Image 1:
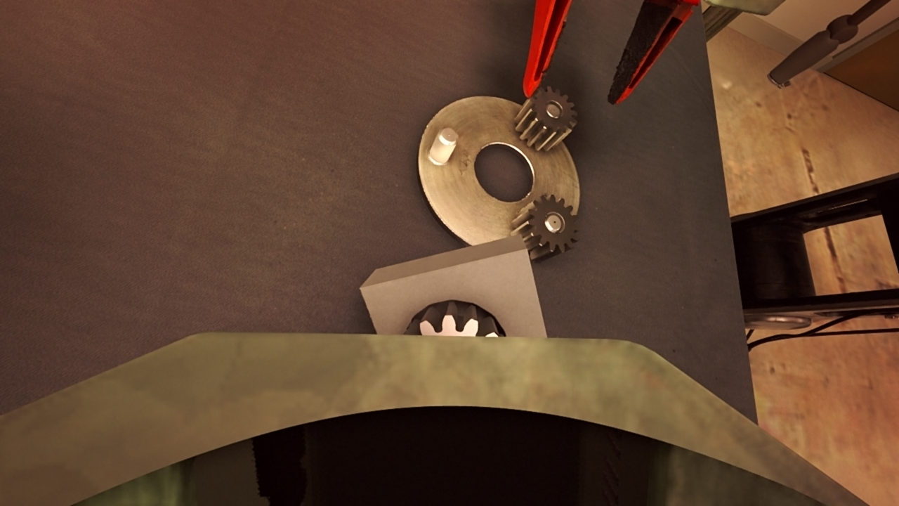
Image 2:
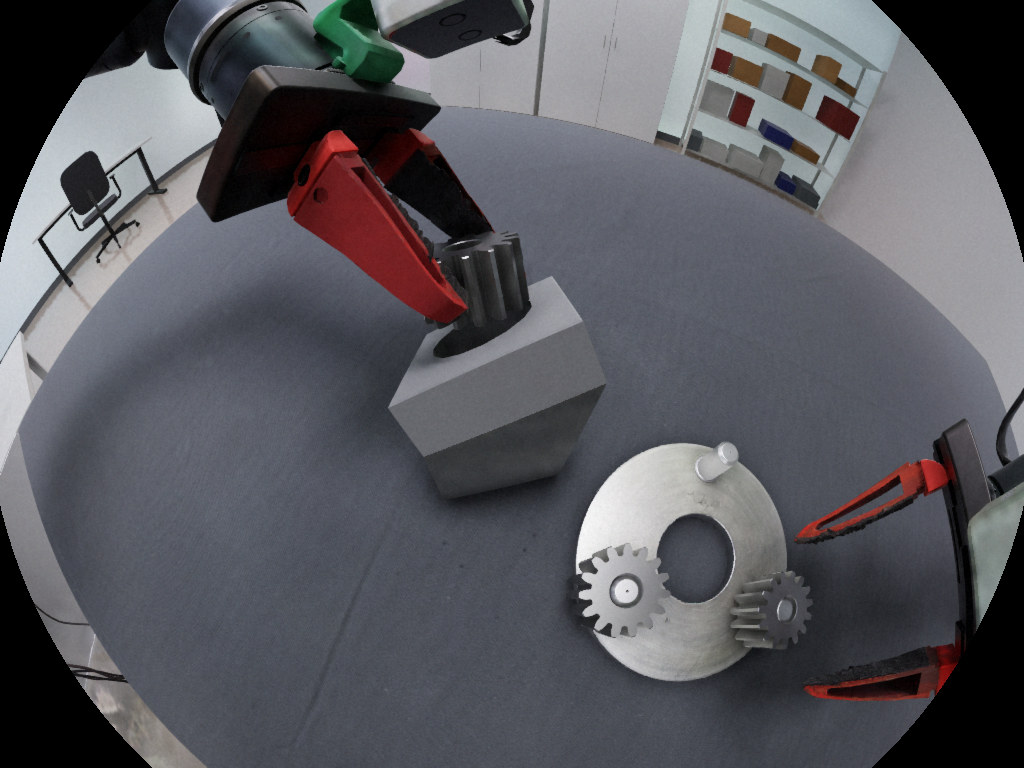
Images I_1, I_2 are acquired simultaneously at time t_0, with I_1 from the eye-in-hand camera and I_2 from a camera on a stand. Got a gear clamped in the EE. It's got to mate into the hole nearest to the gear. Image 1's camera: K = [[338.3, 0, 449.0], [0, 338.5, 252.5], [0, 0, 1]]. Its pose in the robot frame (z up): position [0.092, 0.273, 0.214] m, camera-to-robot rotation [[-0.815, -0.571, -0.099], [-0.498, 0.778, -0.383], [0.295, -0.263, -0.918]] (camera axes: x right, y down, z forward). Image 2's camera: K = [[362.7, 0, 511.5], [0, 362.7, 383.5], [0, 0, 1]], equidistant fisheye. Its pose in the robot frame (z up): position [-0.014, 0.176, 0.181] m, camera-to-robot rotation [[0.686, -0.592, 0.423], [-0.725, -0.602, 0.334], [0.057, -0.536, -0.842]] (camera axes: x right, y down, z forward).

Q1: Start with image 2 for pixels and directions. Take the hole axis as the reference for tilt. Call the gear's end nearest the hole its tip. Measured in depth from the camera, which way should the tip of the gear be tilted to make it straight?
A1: Toward the camera

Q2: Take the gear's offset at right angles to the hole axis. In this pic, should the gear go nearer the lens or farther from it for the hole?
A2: Farther

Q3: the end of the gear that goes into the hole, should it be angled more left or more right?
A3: right
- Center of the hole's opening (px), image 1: [455, 347]
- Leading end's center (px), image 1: [454, 354]
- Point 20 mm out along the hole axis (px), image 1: [450, 377]
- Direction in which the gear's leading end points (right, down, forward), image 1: [0.05, -0.02, 1.00]
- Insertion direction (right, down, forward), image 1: [0.09, -0.30, 0.95]
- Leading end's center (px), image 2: [476, 305]
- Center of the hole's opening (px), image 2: [481, 326]
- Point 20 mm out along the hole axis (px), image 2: [458, 283]
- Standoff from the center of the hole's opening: 9.0 mm
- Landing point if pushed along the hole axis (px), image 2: [486, 324]
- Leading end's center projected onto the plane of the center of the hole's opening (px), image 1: [455, 342]
